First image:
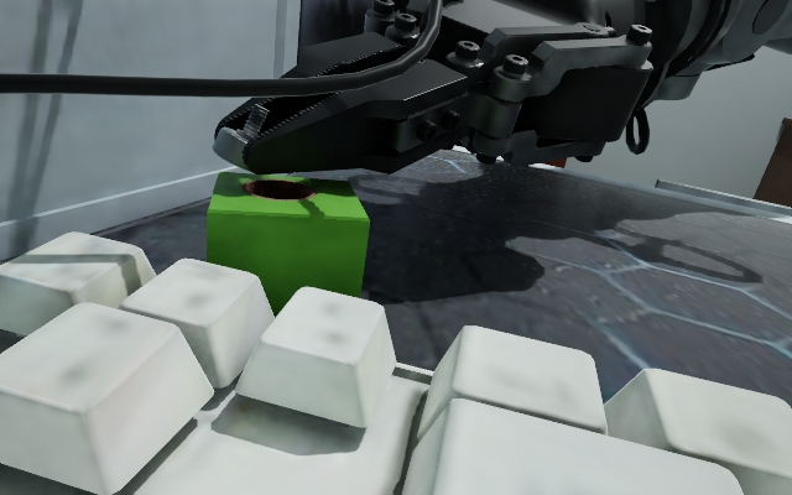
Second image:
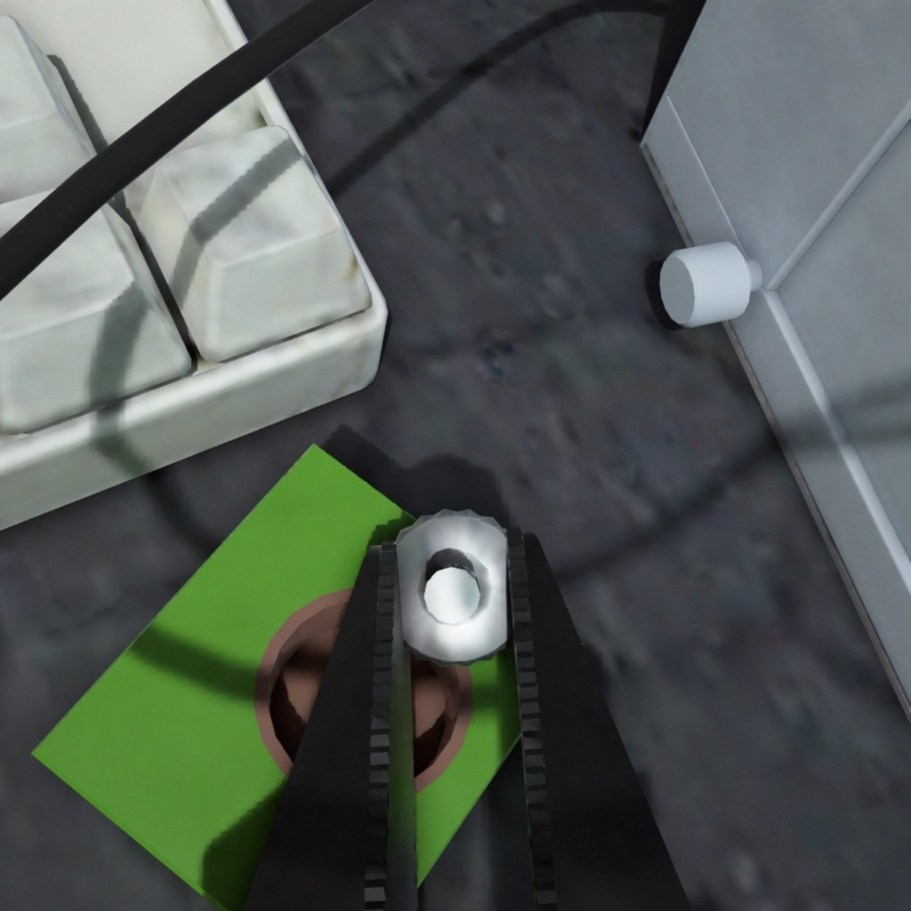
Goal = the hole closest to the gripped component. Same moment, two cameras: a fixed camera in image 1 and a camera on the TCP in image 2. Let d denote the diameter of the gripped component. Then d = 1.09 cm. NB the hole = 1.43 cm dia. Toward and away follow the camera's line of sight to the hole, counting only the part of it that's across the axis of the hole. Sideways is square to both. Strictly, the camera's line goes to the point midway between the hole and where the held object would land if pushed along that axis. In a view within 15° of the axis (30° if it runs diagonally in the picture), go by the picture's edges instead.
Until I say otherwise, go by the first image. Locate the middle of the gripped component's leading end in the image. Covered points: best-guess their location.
(236, 161)

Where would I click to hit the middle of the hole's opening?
(279, 189)

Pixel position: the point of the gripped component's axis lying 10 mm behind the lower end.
(256, 119)

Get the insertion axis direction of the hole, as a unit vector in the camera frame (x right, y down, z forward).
[-0.14, 0.92, 0.37]

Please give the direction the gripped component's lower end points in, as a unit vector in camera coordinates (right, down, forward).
[-0.48, 0.86, 0.18]

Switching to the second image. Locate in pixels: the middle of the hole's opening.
(365, 692)

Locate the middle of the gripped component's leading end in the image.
(457, 583)

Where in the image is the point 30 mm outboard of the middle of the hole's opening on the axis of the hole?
(411, 570)

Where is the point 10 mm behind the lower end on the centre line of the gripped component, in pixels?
(453, 592)

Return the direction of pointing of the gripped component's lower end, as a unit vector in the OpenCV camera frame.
[0.03, 0.07, 1.00]

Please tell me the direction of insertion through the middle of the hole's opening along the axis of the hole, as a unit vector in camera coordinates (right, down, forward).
[-0.15, 0.41, 0.90]

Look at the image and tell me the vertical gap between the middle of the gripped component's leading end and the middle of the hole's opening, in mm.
5.3 mm

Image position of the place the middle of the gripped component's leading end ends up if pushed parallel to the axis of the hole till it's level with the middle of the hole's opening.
(446, 603)

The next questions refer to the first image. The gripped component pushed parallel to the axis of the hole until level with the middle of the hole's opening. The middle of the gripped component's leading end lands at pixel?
(235, 185)

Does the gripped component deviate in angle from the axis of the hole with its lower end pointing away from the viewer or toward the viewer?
Toward

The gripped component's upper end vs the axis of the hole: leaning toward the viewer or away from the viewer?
Away
